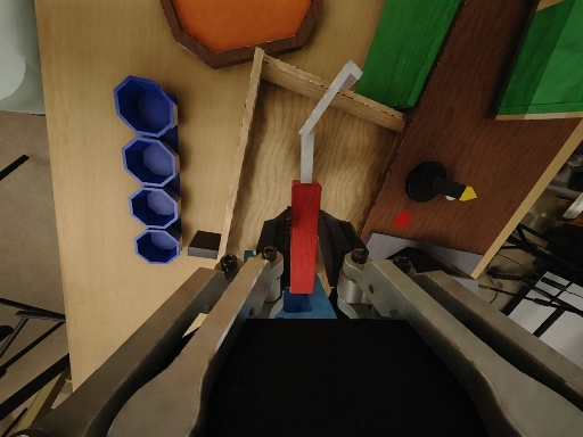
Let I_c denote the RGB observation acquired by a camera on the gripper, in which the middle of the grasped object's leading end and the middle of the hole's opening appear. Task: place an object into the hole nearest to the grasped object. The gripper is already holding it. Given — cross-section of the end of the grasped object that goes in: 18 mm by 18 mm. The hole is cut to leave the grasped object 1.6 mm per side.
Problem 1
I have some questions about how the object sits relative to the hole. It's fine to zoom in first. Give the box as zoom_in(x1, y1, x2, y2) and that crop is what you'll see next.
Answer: zoom_in(220, 200, 360, 340)
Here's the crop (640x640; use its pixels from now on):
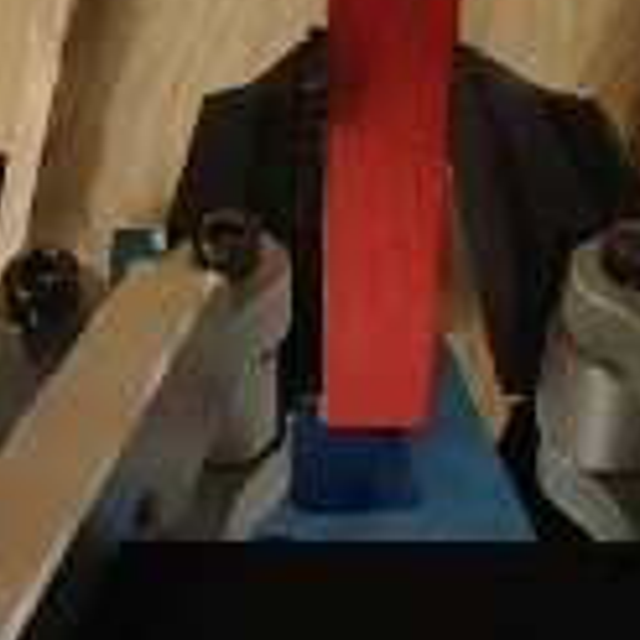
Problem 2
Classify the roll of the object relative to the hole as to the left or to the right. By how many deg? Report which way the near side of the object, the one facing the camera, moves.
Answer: left, 8°
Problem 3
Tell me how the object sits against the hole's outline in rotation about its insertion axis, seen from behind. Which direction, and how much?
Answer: Clockwise, 8 degrees
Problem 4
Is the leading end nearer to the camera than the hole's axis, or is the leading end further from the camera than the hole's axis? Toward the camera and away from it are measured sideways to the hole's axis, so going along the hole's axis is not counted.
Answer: further
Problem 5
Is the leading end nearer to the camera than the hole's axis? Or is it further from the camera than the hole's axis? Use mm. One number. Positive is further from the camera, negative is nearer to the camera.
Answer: +8.8
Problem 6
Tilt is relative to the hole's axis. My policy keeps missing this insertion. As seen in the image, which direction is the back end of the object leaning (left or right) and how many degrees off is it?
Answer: Left, 6 degrees
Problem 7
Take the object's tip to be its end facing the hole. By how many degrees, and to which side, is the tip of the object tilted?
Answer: 6° to the right
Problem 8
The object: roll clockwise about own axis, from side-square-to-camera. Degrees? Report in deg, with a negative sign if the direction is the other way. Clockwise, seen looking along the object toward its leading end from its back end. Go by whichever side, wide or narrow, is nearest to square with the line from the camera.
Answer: -6
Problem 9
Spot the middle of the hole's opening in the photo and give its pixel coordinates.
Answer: (348, 459)
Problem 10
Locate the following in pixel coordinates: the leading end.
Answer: (373, 394)
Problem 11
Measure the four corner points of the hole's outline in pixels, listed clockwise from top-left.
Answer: (277, 415), (395, 412), (427, 509), (293, 516)
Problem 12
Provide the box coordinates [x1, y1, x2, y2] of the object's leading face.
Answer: [319, 359, 432, 434]
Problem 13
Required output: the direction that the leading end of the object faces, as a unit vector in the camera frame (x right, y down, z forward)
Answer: [-0.01, 0.93, 0.37]
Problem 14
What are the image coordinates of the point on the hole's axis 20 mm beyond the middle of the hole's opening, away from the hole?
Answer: (365, 362)
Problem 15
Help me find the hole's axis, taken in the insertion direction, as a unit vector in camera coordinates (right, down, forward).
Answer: [-0.12, 0.92, 0.37]
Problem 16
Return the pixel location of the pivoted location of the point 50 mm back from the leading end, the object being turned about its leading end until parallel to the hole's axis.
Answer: (420, 131)
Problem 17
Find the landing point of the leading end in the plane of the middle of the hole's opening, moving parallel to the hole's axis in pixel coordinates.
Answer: (368, 425)
